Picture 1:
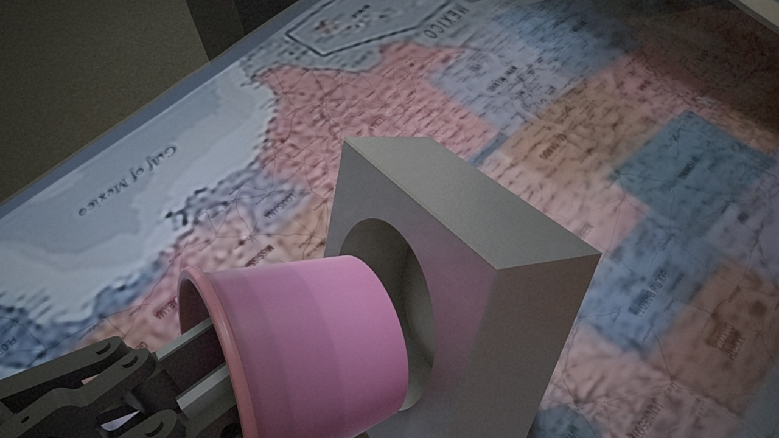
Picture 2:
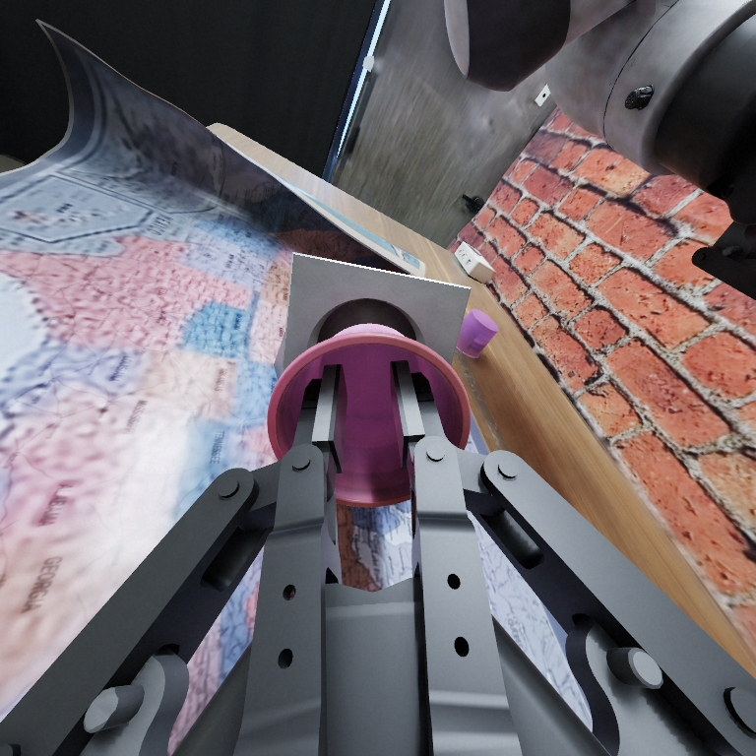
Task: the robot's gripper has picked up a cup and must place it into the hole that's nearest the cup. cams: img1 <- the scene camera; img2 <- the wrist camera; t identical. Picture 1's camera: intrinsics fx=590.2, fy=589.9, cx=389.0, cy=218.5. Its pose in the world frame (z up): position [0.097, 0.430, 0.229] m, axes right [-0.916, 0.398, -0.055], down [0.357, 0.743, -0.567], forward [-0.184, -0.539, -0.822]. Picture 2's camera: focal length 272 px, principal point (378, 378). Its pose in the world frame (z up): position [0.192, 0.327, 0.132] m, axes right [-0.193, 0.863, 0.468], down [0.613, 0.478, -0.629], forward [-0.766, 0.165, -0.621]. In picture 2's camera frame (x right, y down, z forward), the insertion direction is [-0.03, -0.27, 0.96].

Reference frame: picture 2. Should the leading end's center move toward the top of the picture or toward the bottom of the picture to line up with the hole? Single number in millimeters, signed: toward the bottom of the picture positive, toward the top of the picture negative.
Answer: -6.6
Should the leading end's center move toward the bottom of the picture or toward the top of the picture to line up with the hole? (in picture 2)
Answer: up
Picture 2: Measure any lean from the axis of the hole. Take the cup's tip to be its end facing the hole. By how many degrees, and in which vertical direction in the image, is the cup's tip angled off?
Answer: 7.2° up
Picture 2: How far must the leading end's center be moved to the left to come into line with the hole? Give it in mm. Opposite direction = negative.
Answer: 1.1
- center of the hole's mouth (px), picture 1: (378, 313)
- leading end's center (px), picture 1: (364, 334)
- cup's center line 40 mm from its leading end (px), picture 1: (251, 371)
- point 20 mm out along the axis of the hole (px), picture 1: (325, 322)
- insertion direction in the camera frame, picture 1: [0.85, -0.07, 0.53]
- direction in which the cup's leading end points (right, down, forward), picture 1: [0.85, -0.19, 0.49]
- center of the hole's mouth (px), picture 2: (367, 361)
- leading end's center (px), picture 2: (369, 375)
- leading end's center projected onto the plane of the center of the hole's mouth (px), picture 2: (369, 373)
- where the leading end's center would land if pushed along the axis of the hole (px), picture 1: (377, 331)
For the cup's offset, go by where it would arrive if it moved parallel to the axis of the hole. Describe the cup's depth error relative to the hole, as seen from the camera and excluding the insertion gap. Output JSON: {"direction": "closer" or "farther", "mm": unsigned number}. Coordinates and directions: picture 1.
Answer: {"direction": "farther", "mm": 2.5}
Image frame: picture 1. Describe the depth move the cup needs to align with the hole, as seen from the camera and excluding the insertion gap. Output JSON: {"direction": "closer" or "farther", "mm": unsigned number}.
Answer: {"direction": "closer", "mm": 2.5}
